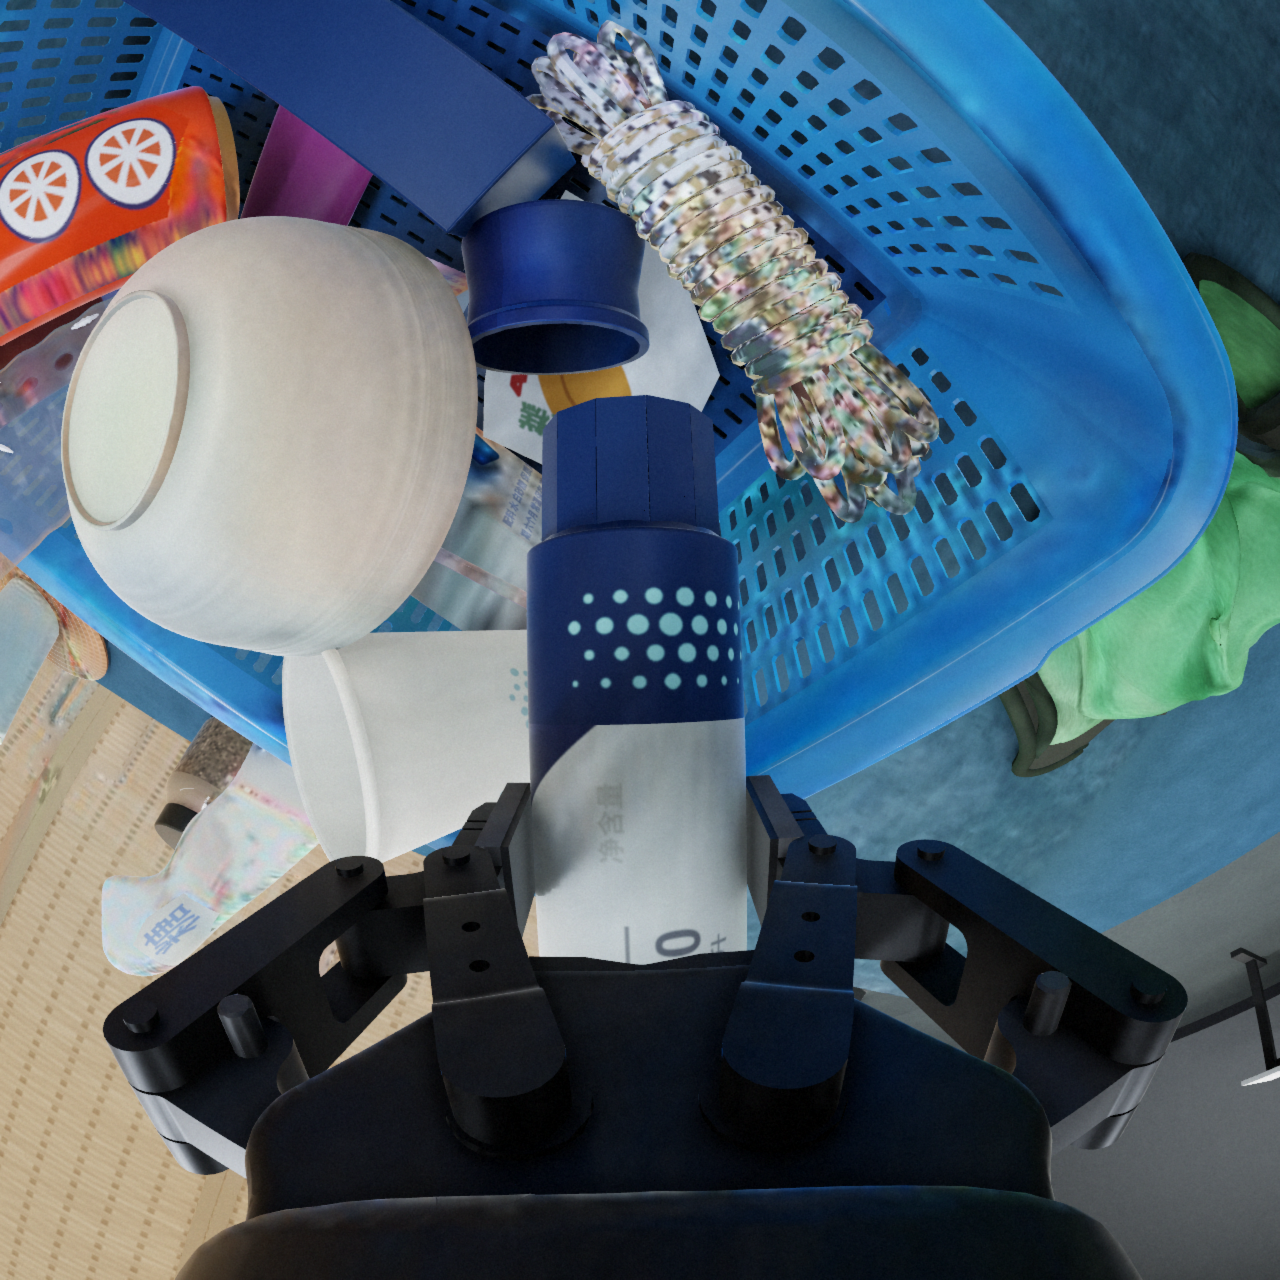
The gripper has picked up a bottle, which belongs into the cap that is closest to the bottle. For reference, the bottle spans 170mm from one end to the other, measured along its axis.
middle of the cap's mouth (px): (553, 351)
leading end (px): (628, 432)
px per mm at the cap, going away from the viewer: 1.1
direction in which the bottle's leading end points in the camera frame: [-0.03, -1.00, 0.09]
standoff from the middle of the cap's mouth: 22.2 mm
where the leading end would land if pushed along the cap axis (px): (626, 346)
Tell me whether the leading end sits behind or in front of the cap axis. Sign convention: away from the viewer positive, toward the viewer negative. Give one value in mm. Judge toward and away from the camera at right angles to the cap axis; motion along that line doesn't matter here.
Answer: -2.4
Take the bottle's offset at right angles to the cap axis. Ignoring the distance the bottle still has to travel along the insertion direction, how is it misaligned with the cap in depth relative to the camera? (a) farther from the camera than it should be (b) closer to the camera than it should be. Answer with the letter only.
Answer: b
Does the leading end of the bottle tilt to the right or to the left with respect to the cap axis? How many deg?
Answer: 1.1 degrees right
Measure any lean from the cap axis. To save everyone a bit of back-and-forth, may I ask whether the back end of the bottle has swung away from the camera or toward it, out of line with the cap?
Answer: Toward
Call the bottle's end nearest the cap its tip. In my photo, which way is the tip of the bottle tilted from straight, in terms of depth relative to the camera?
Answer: Away from the camera
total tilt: 13.9 degrees
